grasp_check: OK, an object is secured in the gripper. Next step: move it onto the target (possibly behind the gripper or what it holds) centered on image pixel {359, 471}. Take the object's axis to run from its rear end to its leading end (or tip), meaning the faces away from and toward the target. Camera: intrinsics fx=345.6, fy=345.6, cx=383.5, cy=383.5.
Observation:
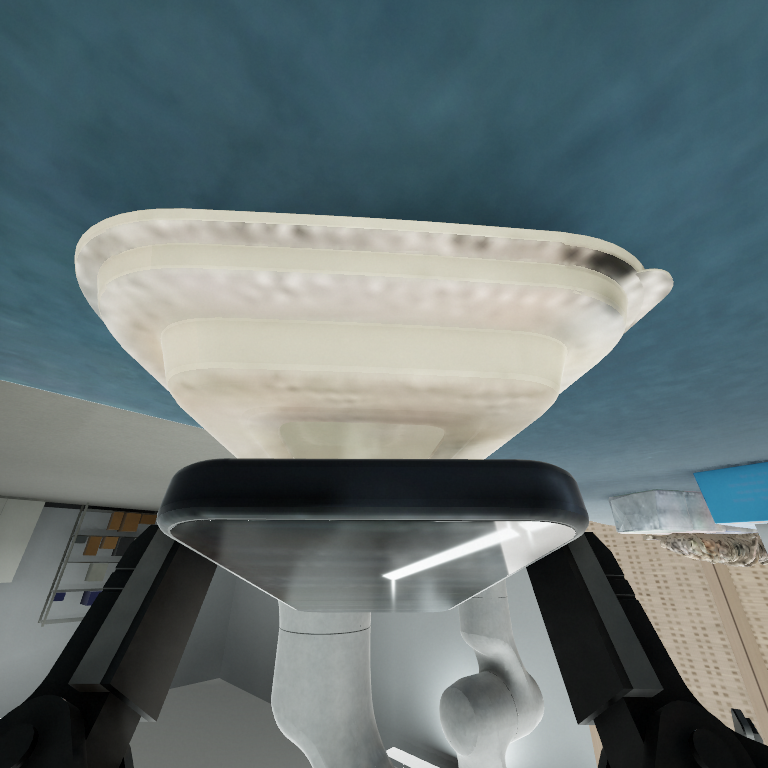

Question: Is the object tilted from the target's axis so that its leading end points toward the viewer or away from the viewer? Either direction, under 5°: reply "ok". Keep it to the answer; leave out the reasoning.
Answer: away

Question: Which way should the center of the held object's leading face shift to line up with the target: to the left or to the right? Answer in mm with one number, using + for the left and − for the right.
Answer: 6.2

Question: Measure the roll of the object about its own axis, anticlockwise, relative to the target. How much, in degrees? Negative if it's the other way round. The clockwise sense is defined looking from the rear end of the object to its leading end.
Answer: 3

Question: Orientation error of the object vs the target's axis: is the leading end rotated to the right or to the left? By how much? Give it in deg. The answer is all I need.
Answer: 0°

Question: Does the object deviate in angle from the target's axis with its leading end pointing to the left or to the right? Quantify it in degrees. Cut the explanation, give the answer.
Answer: 0°

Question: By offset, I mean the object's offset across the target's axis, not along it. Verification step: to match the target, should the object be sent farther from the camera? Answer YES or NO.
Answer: NO
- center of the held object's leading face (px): (373, 557)
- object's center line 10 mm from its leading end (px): (372, 587)
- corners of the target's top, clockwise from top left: (147, 383), (565, 399), (430, 500), (283, 498)
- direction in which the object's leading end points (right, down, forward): [0.00, -0.79, 0.62]
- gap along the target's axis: 31.4 mm
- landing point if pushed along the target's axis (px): (374, 474)
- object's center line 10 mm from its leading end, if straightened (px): (372, 588)
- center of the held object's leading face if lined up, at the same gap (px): (356, 557)
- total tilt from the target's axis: 11°
